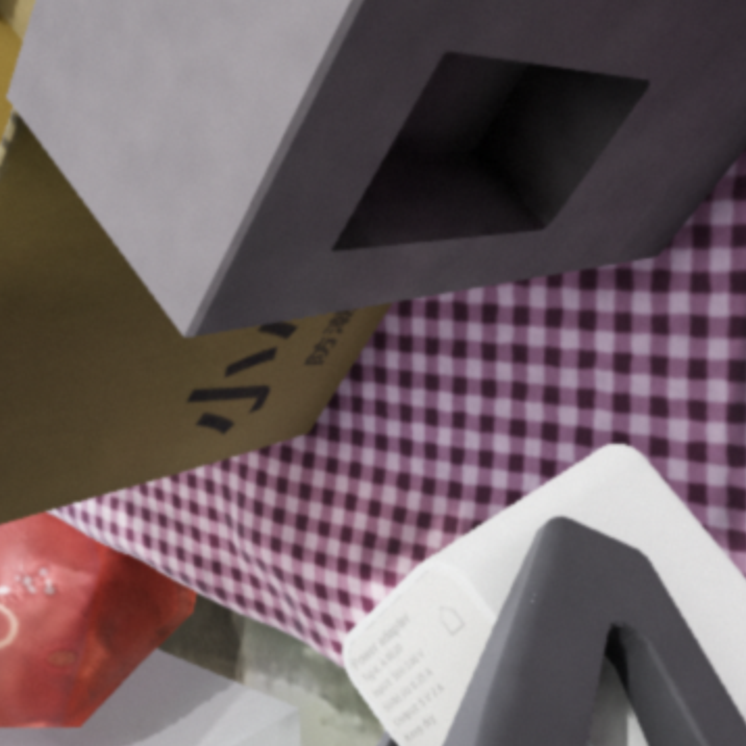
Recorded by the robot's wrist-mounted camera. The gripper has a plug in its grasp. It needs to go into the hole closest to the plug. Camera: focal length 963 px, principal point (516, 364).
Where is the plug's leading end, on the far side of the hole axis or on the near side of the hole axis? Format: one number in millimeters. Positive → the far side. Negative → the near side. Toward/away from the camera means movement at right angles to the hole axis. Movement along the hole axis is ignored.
+16
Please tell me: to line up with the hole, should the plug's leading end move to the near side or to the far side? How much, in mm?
near side, 16 mm
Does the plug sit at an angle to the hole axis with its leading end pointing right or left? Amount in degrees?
right, 2 deg
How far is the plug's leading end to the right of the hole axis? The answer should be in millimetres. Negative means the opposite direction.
-33
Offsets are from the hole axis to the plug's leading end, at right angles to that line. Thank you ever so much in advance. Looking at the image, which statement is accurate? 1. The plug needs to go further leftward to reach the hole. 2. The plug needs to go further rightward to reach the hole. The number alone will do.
2
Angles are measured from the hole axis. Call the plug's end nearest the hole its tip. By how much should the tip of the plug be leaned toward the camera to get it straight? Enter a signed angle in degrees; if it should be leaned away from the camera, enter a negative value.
-6°
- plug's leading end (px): (489, 530)
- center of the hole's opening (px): (506, 158)
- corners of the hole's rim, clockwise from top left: (445, 50), (653, 80), (546, 229), (330, 251)
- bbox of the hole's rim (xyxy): [330, 50, 653, 251]
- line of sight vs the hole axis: 63 deg
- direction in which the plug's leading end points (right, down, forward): [-0.62, -0.76, 0.20]
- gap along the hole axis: 31 mm
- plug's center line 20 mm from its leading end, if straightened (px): (587, 652)
